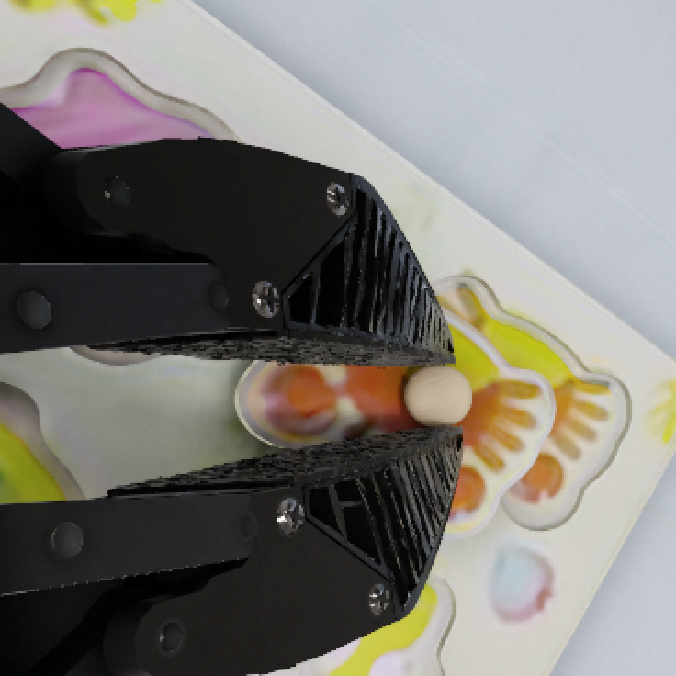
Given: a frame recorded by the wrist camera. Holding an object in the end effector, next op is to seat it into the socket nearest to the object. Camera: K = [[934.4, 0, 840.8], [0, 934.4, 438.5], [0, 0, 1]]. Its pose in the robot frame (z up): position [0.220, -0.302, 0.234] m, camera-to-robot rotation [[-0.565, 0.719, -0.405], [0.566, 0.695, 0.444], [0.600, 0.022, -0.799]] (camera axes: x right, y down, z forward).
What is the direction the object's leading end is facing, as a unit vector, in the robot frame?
[0.08, -0.09, -0.99]
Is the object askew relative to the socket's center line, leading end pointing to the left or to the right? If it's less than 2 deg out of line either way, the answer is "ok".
Left
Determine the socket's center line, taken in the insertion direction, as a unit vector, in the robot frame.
[0.00, 0.00, -1.00]
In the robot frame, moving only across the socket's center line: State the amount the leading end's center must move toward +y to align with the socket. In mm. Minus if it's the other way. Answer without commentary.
+17.8
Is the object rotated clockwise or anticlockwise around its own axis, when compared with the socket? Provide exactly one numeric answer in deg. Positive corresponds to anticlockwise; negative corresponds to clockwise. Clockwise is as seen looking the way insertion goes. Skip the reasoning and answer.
0
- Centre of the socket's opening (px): [505, 408]
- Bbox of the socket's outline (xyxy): [359, 277, 631, 529]
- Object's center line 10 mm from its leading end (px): [425, 402]
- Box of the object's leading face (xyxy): [234, 254, 548, 536]
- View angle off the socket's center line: 17 deg
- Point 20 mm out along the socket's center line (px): [533, 407]
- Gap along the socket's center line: 12.0 mm
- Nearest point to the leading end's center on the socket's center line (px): [521, 407]
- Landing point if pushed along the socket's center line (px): [396, 403]
